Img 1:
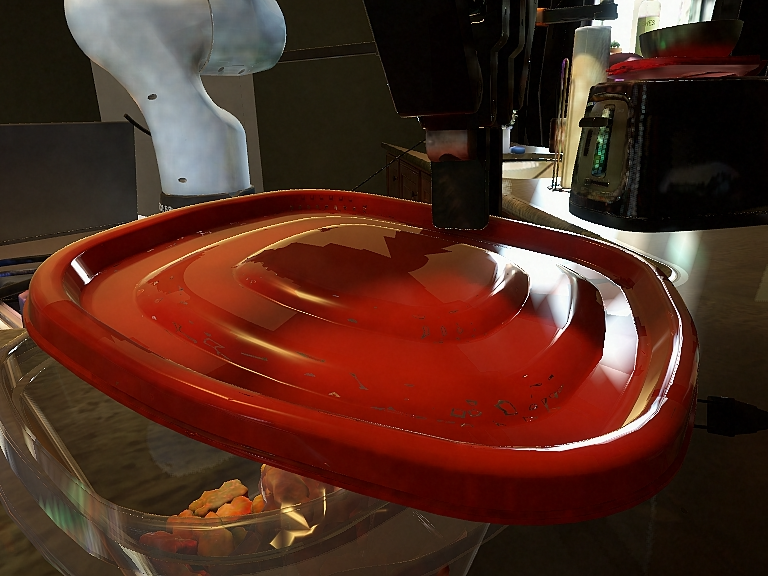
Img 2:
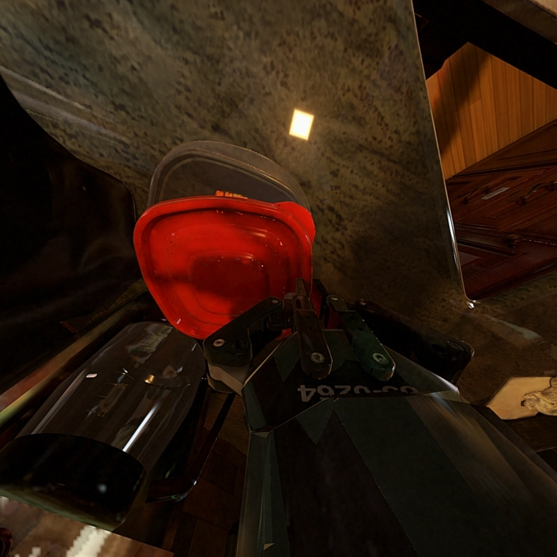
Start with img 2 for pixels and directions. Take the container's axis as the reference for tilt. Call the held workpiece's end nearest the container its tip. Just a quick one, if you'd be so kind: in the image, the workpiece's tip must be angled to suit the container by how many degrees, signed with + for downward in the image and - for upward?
+8°
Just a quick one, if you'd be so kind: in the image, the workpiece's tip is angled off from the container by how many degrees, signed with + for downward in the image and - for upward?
-8°
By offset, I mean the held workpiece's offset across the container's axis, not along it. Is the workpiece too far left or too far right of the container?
right
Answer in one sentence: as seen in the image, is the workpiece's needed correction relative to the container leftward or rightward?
Its needed correction is leftward.
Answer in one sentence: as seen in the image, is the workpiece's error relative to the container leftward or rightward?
Its error is rightward.
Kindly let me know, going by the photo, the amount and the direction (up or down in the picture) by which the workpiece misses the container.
Down, 29.9 mm
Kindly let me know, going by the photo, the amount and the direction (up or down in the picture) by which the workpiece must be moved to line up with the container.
Up, 29.9 mm
